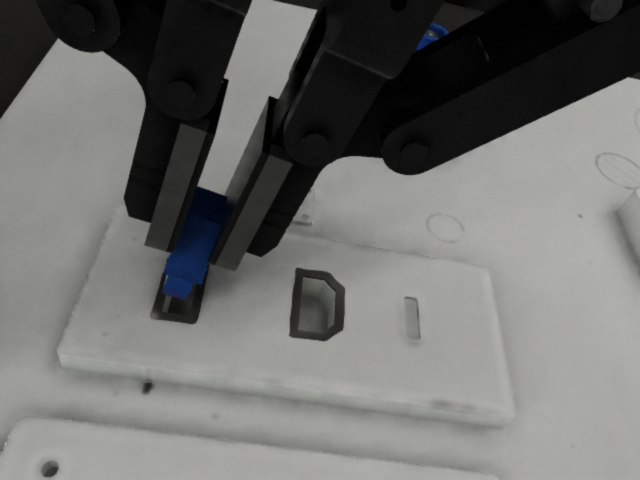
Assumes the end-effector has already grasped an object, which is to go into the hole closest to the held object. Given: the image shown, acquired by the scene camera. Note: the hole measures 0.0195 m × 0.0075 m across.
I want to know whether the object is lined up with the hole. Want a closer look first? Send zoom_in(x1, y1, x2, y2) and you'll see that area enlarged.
zoom_in(80, 170, 270, 360)
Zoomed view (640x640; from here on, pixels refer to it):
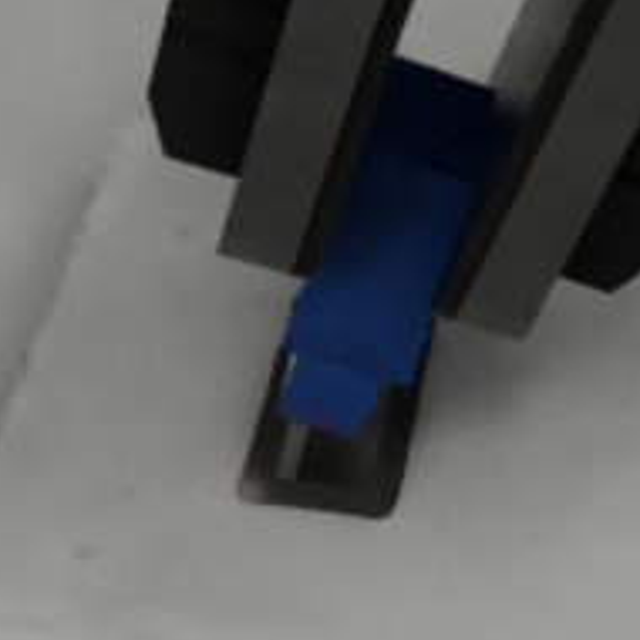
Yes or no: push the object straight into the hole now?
No. Tilt the object's rear end 13° to the left, pivoting on its leading end. Move the object 1 mm to the right and 2 mm nearer to the camera. Then guide it straight in.
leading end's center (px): [340, 334]
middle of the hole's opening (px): [347, 383]
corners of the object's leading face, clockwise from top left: [324, 236], [400, 259], [357, 439], [273, 416]
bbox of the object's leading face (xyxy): [273, 236, 400, 439]
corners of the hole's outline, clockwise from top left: [327, 282], [417, 297], [368, 492], [270, 477]
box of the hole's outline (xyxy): [270, 282, 417, 492]
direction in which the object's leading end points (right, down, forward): [-0.41, 0.62, 0.67]
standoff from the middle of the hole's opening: 4 mm
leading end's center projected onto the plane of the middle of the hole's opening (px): [340, 363]
